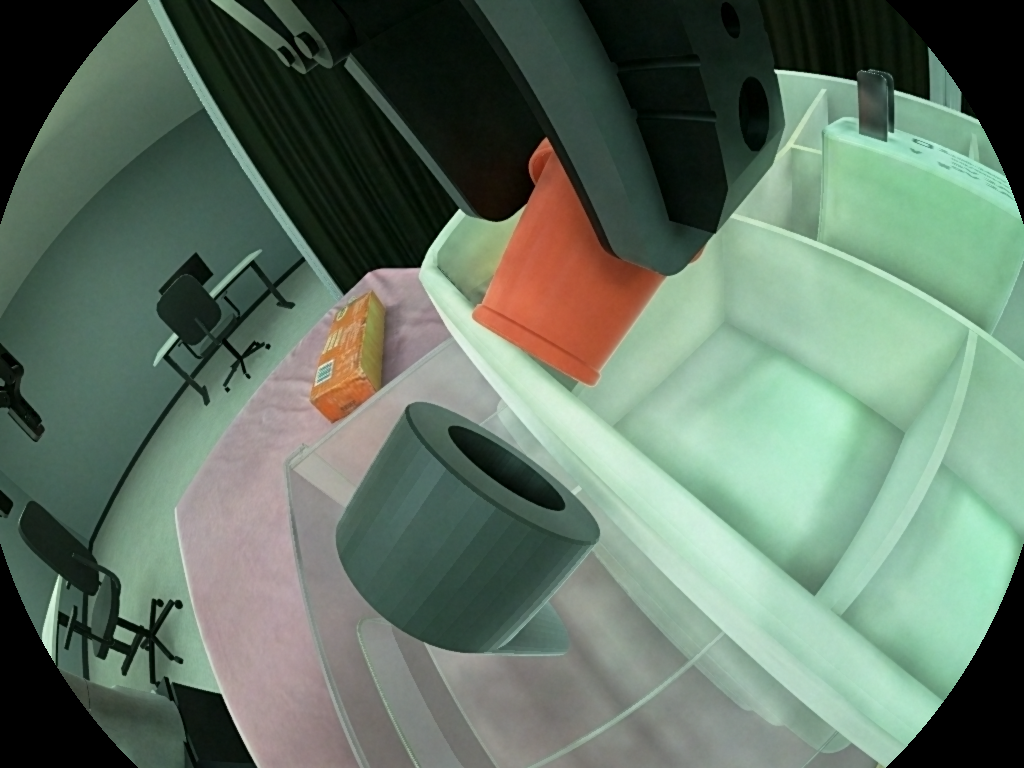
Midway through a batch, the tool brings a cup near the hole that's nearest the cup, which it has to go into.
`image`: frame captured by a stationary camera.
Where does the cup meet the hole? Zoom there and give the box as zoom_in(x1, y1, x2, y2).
zoom_in(80, 40, 690, 650)
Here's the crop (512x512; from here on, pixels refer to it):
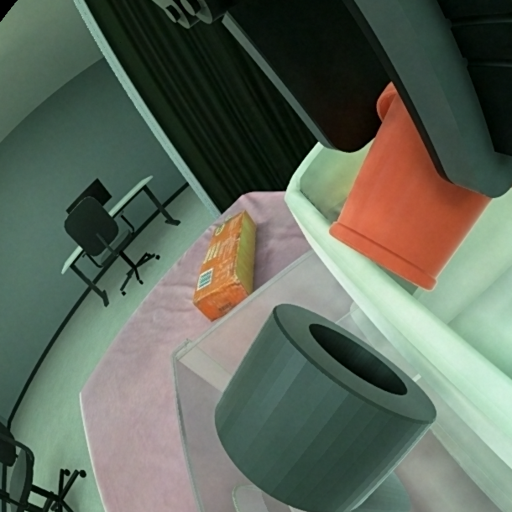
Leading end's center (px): [379, 262]
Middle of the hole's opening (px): [359, 357]
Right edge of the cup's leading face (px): [430, 292]
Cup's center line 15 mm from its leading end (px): [420, 190]
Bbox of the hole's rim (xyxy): [308, 323, 407, 395]
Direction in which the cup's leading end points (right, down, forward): [-0.49, 0.86, 0.13]
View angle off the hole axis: 77°
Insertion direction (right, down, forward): [-0.56, 0.83, 0.03]
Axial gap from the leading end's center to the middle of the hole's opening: 19.6 mm
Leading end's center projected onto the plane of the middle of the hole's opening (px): [318, 351]
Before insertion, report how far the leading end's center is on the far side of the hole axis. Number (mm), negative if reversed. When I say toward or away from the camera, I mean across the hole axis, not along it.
-15.2
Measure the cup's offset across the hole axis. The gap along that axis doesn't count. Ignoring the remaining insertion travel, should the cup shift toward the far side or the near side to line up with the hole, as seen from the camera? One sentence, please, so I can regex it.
It should shift toward the far side.
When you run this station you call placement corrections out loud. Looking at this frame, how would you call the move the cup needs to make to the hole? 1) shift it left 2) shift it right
2
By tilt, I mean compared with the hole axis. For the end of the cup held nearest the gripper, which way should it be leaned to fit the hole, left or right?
right
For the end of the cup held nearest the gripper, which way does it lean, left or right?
left
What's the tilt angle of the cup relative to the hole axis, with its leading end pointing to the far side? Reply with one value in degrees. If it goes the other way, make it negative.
6
